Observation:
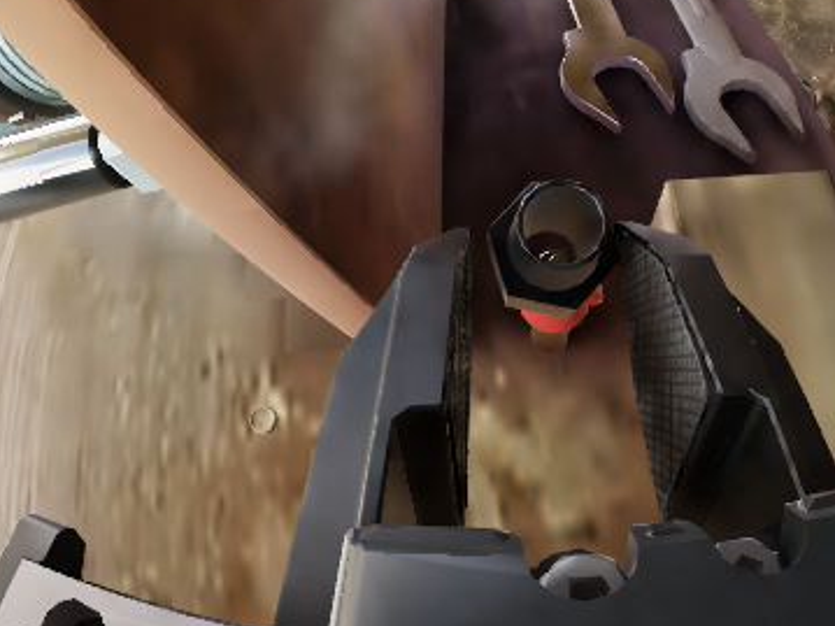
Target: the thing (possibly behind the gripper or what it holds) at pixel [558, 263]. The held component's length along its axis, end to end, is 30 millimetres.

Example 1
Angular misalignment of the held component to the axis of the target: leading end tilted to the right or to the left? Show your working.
Leading end at (547, 261)
30 mm back along its center line: (563, 223)
If it were straight, that would be at (552, 181)
The difference has a component of 13.7 px to the right
At about 6.32 px/mm, that's 13.7 / 6.32 = 2.2 mm
Its back end leans asin(2.2 / 30) = 4° that way, so its leading end points to the left
So: left
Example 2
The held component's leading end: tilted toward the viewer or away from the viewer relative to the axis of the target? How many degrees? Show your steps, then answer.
If it were straight, the held component would be seen about 26° from end-on
It's seen about 12° from end-on
Its back end leans 26 - 12 = 14° toward the viewer, so its leading end points away from the viewer
So: 14 degrees away
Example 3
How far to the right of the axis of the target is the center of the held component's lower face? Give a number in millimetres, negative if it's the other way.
-2.3
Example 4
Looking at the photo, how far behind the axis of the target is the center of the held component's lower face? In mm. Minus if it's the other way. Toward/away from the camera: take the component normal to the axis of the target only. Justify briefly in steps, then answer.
Leading end at (547, 261), target at (558, 263)
Gap along the axis ≈ 10.3 mm
Pushed straight on, it lands at (545, 281)
Its miss has a component of 19.5 px toward the viewer
Scale that way ≈ 4.09 px/mm
Offset = 19.5 / 4.09 = 4.8 mm
So: -4.8
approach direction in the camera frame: [0.09, 0.54, 0.84]
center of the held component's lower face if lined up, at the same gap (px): (560, 242)
